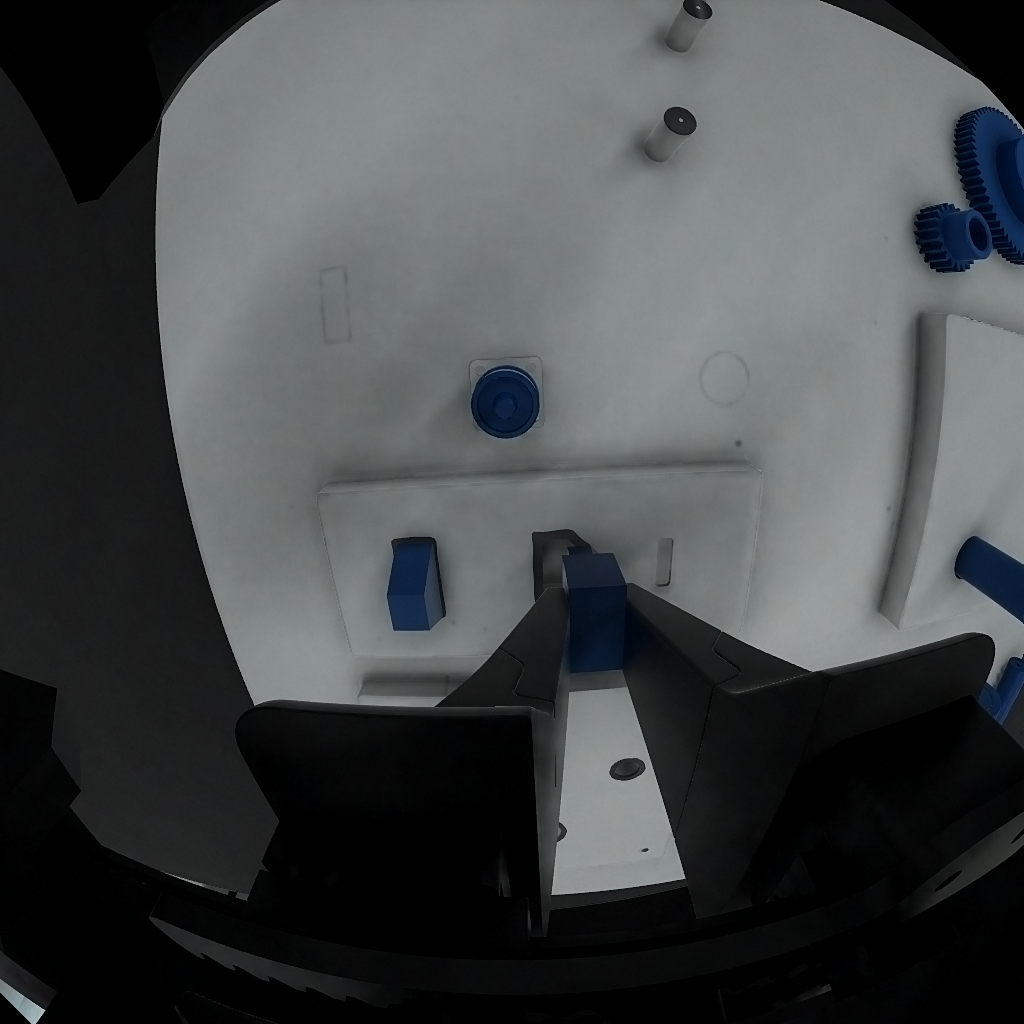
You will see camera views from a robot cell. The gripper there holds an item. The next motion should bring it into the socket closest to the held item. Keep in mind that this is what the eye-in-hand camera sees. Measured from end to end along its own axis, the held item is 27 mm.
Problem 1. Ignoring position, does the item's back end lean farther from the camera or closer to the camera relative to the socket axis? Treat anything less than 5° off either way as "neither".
neither
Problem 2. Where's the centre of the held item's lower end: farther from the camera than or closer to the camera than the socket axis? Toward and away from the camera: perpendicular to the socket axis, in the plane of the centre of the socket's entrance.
Farther
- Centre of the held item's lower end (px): (582, 575)
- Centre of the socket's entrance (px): (562, 572)
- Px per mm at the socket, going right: 3.9
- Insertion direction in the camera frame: [0.01, -0.33, 0.94]
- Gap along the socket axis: 1.0 mm
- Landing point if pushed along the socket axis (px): (582, 574)
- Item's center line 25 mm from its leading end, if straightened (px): (597, 628)
